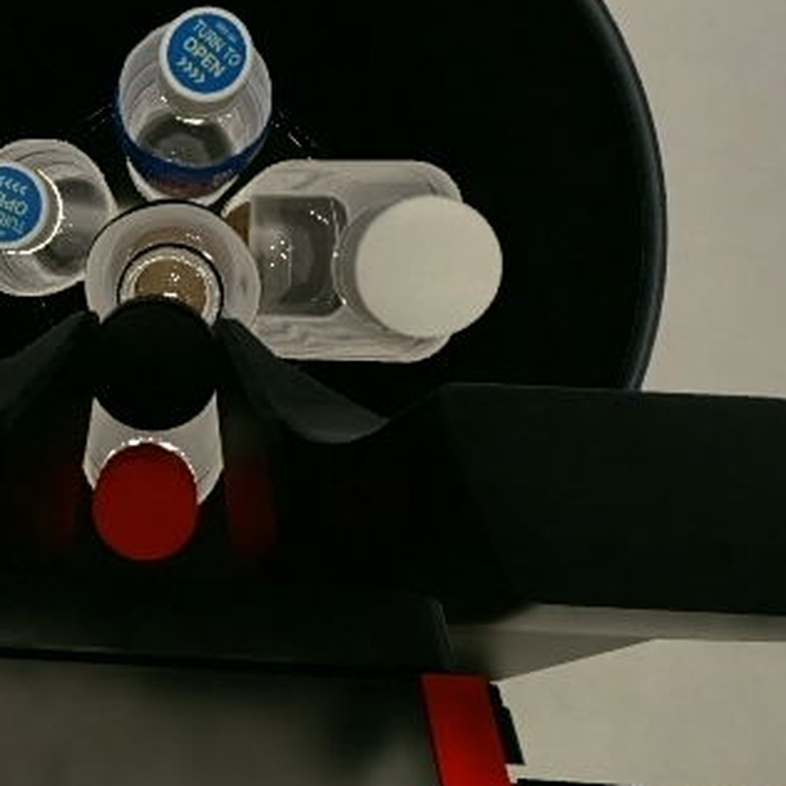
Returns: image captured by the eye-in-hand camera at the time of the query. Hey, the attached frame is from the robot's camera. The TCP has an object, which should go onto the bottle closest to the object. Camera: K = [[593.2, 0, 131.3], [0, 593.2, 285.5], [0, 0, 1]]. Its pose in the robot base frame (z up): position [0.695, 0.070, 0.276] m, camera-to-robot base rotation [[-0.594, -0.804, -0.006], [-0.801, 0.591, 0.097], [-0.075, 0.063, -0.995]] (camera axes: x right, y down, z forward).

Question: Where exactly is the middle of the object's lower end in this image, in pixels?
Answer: [154, 356]
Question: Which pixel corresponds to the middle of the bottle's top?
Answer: [169, 299]
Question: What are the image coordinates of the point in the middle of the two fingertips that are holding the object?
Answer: [154, 307]
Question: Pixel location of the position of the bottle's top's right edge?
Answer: [216, 300]
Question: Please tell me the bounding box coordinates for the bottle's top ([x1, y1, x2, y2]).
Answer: [123, 253, 216, 345]
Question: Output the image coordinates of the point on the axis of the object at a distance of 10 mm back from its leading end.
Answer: [152, 366]
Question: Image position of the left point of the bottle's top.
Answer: [122, 299]
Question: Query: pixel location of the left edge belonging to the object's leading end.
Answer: [91, 356]
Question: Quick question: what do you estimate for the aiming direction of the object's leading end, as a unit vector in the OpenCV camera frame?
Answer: [0.07, -0.09, 0.99]
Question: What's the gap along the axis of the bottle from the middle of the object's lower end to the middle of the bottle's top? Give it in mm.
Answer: Hard to tell from nearly end-on: probably 12 to 29 mm. A look from the side would help.
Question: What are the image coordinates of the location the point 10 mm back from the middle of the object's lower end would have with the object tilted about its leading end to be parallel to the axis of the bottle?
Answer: [152, 365]
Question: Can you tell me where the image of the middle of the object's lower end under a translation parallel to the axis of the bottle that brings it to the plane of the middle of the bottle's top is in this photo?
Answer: [156, 344]
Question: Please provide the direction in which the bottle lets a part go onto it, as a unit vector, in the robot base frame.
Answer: [0.00, 0.00, -1.00]
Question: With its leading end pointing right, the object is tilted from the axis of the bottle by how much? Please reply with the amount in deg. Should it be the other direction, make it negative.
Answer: -0.4
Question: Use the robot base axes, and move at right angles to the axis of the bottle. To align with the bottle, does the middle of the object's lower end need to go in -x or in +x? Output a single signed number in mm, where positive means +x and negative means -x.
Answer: 8
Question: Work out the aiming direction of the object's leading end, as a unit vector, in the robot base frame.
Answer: [0.03, -0.01, -1.00]
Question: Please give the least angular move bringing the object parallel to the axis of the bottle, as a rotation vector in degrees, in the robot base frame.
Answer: [1, 1, 0]
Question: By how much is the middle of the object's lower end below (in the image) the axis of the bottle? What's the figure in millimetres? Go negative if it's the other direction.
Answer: 12
